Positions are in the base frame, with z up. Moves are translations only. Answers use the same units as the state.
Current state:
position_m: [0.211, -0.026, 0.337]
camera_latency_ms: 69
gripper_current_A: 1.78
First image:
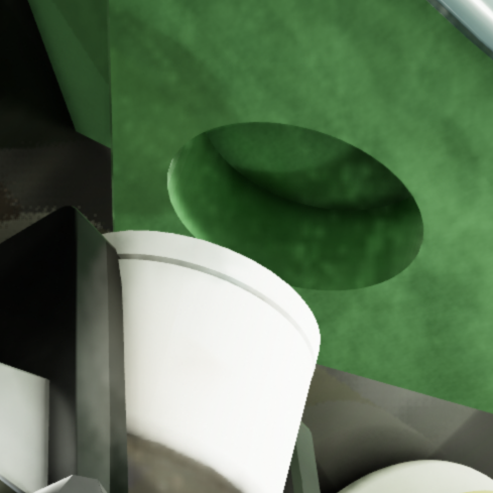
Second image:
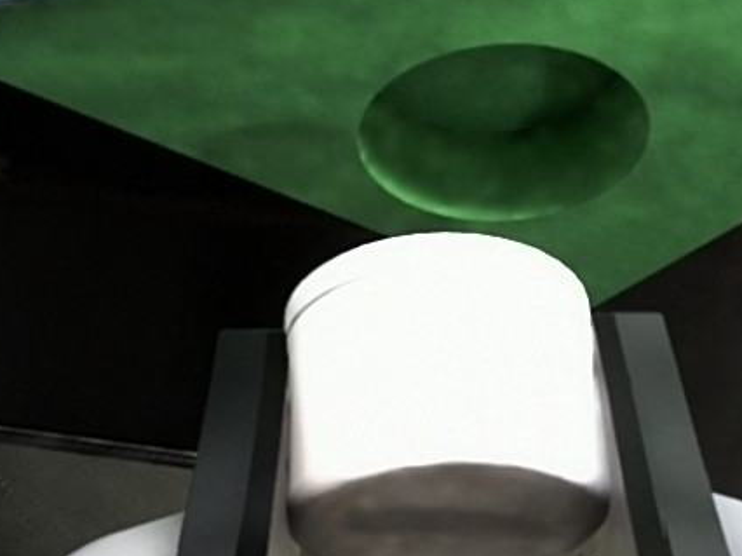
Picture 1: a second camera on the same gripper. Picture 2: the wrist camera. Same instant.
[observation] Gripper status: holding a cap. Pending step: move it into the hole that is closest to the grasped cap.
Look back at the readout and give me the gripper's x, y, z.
[0.211, -0.026, 0.337]
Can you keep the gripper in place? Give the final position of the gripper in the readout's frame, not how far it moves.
[0.211, -0.026, 0.337]
